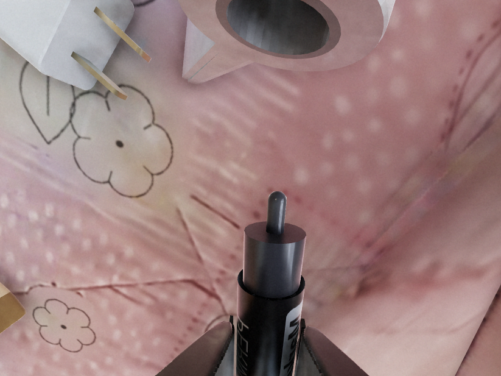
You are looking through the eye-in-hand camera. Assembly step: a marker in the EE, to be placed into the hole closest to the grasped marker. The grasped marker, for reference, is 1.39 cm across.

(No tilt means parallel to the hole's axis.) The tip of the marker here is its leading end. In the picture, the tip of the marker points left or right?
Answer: left
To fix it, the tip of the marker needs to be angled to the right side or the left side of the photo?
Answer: It needs to be angled to the right side.
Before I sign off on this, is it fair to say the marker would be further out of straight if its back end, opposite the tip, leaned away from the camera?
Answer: Yes
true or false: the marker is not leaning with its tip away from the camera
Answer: true
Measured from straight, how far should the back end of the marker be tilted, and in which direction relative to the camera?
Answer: 4°, toward the camera
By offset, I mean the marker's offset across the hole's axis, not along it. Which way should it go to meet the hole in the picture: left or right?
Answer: Left
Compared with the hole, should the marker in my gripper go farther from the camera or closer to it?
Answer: It should go farther from the camera.
